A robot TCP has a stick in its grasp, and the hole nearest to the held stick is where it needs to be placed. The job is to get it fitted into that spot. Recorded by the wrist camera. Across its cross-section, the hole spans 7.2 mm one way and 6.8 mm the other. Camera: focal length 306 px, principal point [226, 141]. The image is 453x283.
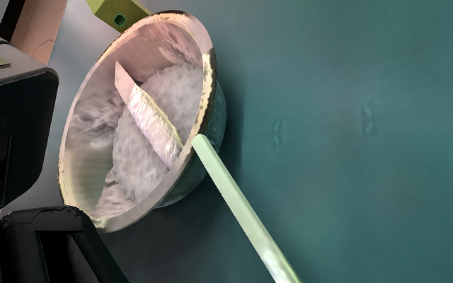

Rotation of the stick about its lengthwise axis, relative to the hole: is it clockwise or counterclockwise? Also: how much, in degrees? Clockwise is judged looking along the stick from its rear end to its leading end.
Counterclockwise, 1.3 degrees

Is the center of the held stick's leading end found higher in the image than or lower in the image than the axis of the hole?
Higher

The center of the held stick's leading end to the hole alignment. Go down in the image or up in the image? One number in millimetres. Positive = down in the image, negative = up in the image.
+5.7

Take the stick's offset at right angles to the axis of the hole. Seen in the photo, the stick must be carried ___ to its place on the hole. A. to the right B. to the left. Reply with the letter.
A

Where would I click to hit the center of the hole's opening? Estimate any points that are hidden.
[119, 20]

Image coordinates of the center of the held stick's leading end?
[198, 139]

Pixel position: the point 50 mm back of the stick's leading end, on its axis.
[260, 232]

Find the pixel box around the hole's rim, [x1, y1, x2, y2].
[114, 14, 125, 25]

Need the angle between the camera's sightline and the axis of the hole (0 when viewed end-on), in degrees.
25.1 degrees

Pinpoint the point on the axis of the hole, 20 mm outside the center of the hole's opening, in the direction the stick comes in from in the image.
[127, 31]

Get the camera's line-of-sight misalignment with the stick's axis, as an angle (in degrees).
49.3 degrees

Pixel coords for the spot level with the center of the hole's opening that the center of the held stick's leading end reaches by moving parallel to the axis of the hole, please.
[114, 13]

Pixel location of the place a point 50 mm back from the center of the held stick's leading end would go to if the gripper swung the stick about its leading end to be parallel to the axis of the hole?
[260, 232]
